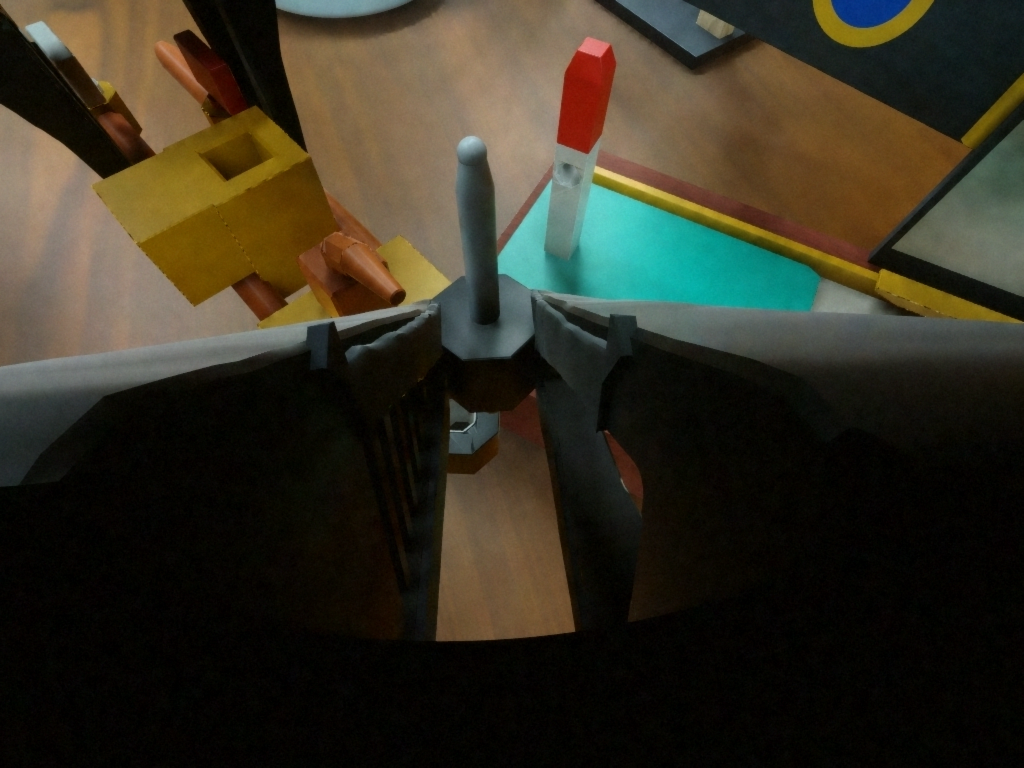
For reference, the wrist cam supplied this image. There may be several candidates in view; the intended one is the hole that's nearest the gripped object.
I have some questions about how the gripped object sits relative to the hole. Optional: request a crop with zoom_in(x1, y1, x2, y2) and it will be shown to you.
zoom_in(360, 320, 570, 530)
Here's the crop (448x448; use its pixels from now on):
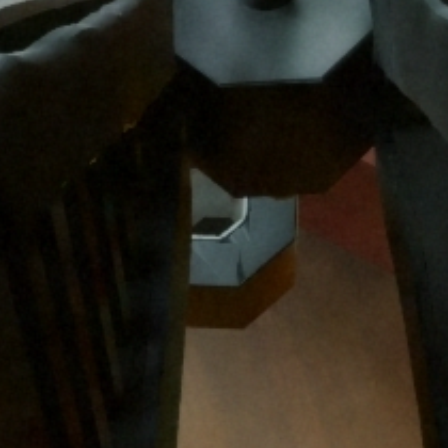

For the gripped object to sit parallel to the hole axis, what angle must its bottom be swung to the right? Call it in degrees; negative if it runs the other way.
-1

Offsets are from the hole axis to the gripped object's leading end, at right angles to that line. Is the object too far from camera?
No

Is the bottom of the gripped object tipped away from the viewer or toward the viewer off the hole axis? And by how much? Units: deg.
Toward, 7°

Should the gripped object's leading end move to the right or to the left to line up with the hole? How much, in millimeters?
Left, 8.0 mm

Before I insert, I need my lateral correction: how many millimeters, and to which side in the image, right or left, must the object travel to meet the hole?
8.0 mm, left

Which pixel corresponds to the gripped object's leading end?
x=282, y=180

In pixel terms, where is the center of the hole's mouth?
x=208, y=200

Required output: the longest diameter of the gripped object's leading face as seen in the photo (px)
57 px

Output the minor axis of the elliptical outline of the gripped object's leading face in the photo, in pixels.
49 px

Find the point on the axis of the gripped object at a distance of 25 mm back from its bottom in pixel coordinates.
x=269, y=26

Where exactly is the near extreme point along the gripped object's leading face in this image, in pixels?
x=285, y=205

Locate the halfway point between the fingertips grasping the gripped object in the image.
x=271, y=26

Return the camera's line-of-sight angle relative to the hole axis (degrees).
23°

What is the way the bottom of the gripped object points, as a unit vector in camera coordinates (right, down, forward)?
[0.01, 0.54, 0.84]

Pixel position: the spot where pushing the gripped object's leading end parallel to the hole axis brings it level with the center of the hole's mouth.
x=283, y=218
